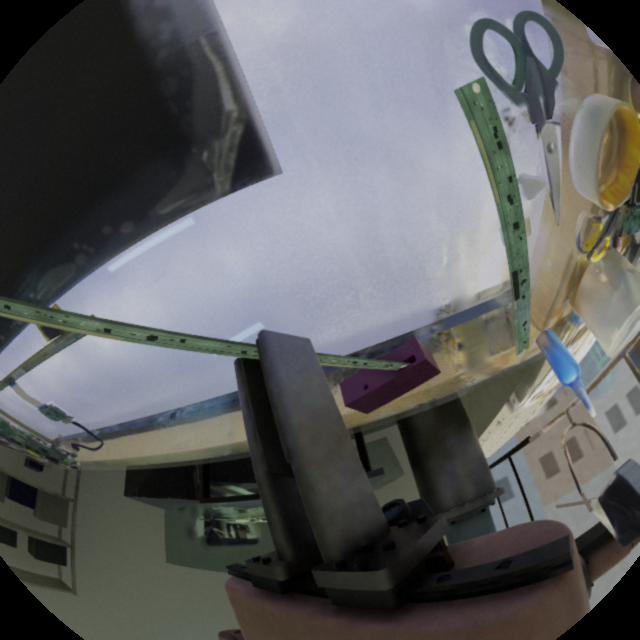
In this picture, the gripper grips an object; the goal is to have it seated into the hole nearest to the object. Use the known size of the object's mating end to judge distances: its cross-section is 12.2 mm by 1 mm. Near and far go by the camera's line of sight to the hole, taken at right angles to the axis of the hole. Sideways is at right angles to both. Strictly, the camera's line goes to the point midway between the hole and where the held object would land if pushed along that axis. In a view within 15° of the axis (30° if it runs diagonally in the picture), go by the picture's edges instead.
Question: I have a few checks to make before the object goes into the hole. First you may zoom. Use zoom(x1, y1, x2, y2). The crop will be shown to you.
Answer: zoom(350, 310, 450, 410)
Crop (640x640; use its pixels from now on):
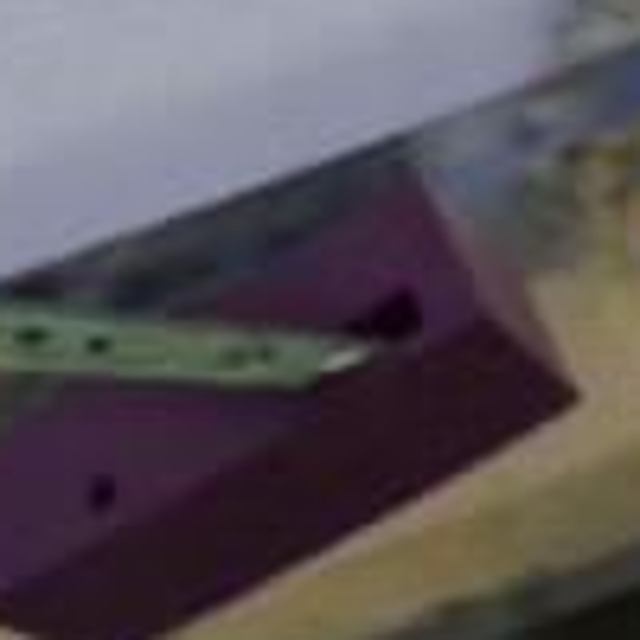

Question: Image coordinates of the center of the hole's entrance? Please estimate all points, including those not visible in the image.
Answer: (359, 340)

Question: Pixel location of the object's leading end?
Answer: (342, 362)

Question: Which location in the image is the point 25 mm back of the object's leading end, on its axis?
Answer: (233, 354)

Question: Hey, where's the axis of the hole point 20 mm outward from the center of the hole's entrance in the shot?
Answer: (282, 282)

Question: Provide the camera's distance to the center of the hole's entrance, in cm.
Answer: 21.4 cm

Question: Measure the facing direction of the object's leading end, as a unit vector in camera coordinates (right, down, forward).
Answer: [0.71, 0.17, 0.68]

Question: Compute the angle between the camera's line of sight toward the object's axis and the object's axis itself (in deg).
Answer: 28 deg

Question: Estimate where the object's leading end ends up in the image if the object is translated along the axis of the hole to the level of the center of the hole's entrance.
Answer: (351, 369)

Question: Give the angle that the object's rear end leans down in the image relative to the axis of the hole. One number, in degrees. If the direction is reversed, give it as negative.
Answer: 14

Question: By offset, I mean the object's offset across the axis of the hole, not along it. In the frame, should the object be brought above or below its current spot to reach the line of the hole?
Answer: Above

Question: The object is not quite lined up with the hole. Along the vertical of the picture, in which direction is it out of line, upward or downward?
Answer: Downward

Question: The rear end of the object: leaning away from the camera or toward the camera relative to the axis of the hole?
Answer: Toward

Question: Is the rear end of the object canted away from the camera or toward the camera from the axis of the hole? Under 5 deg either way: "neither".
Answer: Toward

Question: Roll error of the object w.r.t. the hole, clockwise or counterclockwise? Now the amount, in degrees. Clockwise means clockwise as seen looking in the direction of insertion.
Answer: Clockwise, 11 deg

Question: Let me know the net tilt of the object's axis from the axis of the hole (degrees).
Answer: 16 deg
